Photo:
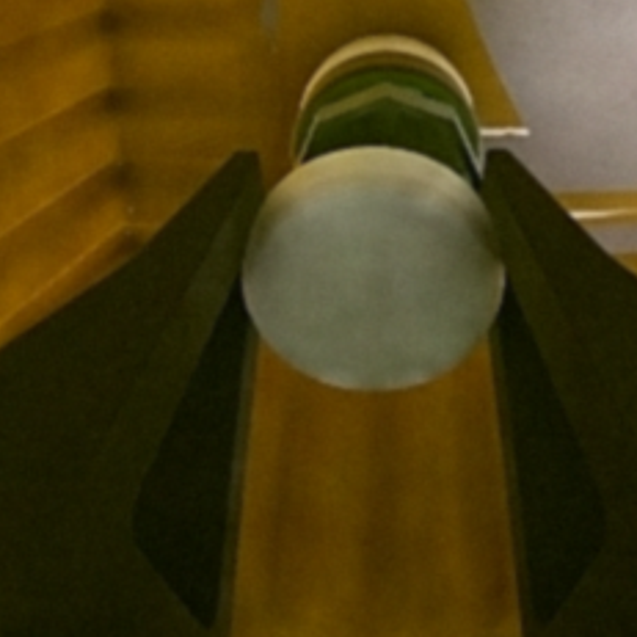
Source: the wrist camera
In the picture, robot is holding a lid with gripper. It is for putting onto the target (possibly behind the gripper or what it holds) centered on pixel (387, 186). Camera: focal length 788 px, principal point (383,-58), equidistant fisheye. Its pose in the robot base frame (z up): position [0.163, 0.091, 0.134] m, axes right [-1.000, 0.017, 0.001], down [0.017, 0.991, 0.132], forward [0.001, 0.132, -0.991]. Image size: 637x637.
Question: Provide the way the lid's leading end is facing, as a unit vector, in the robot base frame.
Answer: [0.00, 0.00, -1.00]

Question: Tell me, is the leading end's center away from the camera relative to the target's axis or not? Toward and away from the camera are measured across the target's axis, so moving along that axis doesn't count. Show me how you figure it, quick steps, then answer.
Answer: Leading end at (373,258), target at (387,186)
Gap along the axis ≈ 11.4 mm
Pushed straight on, it lands at (374,219)
Its miss has a component of 33.1 px away from the camera
Scale that way ≈ 6.13 px/mm
Offset = 33.1 / 6.13 = 5.4 mm
So: Yes

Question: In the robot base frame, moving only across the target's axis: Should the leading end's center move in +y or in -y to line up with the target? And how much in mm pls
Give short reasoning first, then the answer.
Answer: Move right ≈ 1.8 mm, along [-1.00, 0.02, 0.00]
Move away from the camera ≈ -5.4 mm, along [0.02, 1.00, 0.00]
y: 1.8 × 0.02 + -5.4 × 1.0 = -5.4 mm
So: 5.4 mm -y

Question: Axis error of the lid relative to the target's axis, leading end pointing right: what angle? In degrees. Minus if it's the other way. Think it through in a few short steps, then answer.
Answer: Leading end at (373,258)
10 mm back along its center line: (372,299)
If it were straight, that would be at (372,299)
The difference has a component of 0.0 px left
At about 8.35 px/mm, that's 0.0 / 8.35 = 0.0 mm
Its tail end leans asin(0.0 / 10) = 0° that way
So: 0

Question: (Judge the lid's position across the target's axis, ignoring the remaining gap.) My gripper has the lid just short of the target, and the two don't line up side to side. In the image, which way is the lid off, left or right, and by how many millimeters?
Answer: Left, 1.8 mm

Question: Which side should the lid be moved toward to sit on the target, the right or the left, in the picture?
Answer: right

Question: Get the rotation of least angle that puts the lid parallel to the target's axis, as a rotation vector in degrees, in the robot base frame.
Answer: [0, 0, 0]

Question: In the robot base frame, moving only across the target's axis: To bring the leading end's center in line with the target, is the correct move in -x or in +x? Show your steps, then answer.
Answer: Move right ≈ 1.8 mm, along [-1.00, 0.02, 0.00]
Move away from the camera ≈ -5.4 mm, along [0.02, 1.00, 0.00]
x: 1.8 × -1.0 + -5.4 × 0.02 = -1.9 mm
So: -x
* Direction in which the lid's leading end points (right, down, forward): [0.00, -0.13, 0.99]
